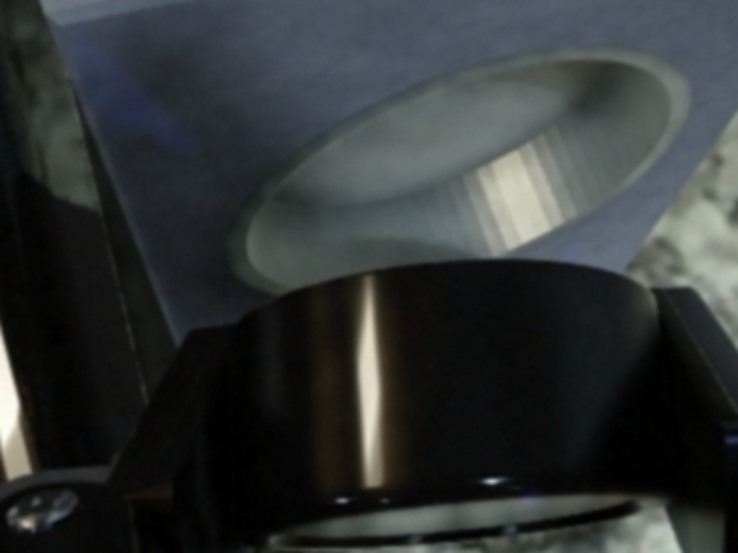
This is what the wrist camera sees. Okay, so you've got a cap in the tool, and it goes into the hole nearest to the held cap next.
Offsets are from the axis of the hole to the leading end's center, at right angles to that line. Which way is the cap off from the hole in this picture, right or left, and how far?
Left, 7.5 mm
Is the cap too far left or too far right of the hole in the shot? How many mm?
Left, 7.5 mm
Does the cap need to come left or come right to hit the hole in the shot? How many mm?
Right, 7.5 mm
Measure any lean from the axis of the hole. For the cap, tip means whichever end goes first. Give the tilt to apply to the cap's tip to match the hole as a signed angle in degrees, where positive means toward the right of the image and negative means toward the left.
-15°
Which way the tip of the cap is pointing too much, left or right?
It points too much to the right.
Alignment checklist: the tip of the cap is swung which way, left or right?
right
